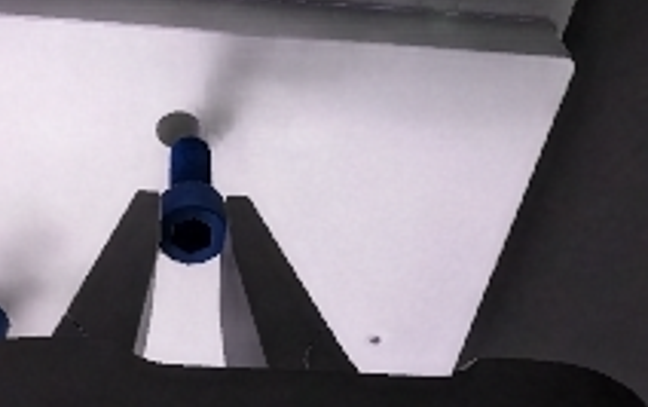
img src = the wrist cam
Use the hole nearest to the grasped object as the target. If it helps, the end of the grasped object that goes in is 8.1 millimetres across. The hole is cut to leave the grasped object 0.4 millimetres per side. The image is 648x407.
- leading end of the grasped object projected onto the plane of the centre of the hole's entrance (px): (190, 140)

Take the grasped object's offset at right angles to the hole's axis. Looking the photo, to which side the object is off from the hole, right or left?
Right

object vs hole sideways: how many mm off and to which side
2.2 mm, right
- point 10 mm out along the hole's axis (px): (179, 160)
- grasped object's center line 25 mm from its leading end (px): (191, 225)

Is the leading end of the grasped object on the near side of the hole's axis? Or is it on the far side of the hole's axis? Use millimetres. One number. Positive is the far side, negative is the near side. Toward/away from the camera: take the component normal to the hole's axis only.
2.4

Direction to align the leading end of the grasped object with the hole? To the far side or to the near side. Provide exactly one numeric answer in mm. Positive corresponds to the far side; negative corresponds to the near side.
-2.4
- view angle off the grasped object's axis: 30°
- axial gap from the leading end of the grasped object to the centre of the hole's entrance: 4.1 mm

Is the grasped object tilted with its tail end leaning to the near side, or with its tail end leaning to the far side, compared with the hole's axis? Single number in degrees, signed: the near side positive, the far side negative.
6

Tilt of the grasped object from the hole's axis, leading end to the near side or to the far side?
far side
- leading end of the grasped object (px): (190, 152)
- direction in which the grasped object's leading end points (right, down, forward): [-0.03, -0.54, 0.84]
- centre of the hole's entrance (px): (179, 130)
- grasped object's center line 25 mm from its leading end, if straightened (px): (192, 236)
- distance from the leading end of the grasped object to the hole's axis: 3.2 mm
